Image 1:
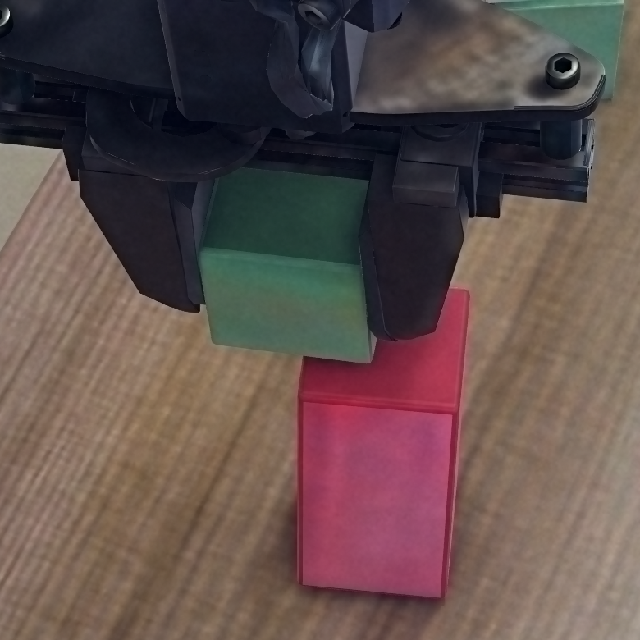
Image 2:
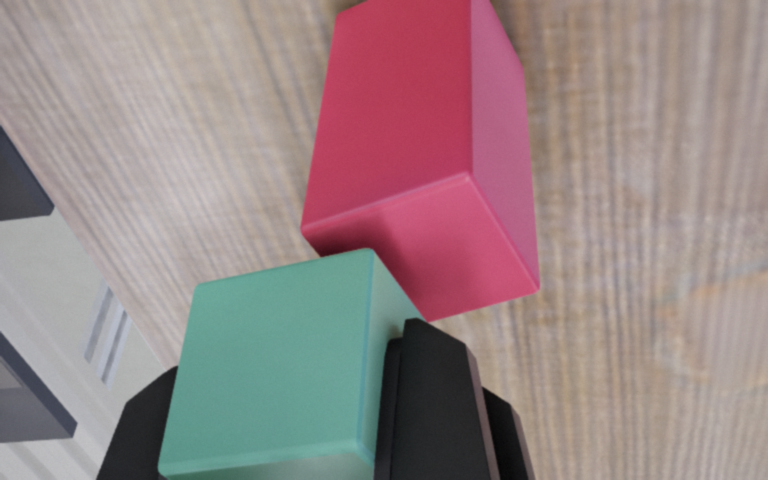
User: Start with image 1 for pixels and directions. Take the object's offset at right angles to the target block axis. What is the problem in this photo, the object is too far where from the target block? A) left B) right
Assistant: A
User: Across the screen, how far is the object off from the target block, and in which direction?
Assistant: 14.5 mm to the left
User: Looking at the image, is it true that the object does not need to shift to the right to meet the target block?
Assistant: No
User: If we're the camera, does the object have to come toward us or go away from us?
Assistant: toward us
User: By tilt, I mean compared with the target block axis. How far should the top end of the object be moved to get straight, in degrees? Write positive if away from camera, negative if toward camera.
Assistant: +6°
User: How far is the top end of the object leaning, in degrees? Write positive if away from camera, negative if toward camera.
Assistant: -6°
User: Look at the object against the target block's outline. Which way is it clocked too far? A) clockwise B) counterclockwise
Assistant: A
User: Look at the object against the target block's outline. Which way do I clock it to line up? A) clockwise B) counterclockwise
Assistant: B
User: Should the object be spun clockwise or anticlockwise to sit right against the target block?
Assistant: anticlockwise
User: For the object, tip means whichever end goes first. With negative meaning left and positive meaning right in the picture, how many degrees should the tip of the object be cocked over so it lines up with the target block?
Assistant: -4°
